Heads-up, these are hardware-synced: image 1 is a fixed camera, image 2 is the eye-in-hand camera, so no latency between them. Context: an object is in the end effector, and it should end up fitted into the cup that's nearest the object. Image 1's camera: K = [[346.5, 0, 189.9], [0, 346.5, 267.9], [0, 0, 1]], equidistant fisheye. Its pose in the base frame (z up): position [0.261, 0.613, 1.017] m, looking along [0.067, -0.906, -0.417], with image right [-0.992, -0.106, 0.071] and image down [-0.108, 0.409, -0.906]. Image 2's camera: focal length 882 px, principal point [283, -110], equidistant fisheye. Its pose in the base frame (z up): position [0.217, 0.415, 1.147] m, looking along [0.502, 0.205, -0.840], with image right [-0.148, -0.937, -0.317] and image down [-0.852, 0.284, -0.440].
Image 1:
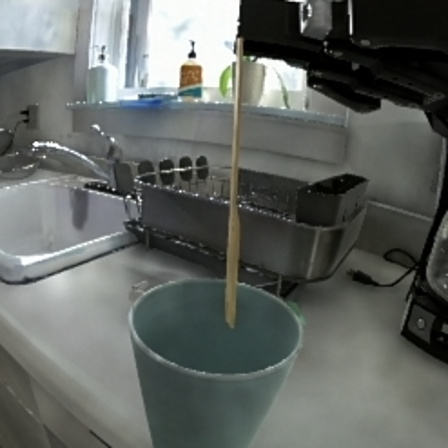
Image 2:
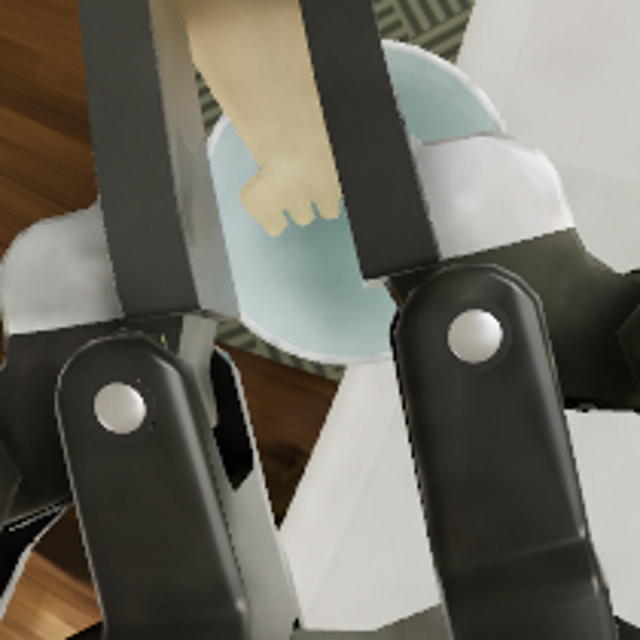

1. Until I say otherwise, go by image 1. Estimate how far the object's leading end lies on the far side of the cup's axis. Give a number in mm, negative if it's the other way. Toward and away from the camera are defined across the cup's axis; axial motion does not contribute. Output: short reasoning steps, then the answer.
Image 1: leading end at [228, 318], cup at [217, 317]
Image 2: leading end at [319, 221], cup at [348, 197]
Let g be the gap along the axis, d the offset away from image 1's camera, and s the offset to the right in image 1
s ≈ 5.5 mm
In image 1 it looks 0.0 mm out along the axis: 0.85 g + 0.53 d - 0.01 s = 0.0
In image 2 it looks 4.1 mm out along the axis: 0.28 g - 0.79 d - 0.54 s = 4.1
Solving: g = 4.6 mm, d = -7.3 mm
So: -7.3
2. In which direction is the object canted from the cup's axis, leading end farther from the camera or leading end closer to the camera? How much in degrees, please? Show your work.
If it were straight, the object would be seen about 58° from end-on
It's seen about 71° from end-on
Its back end leans 71 - 58 = 13° farther from the camera, so its leading end points closer to the camera
So: 13 degrees closer
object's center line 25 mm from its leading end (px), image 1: [232, 267]
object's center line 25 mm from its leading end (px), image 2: [311, 200]
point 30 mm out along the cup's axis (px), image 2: [315, 182]
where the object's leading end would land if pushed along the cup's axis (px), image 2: [324, 222]
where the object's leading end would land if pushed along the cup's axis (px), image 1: [227, 326]
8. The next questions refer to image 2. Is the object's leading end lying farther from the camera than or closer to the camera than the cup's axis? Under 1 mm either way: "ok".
farther
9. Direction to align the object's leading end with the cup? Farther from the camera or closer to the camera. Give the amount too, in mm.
3.5 mm closer
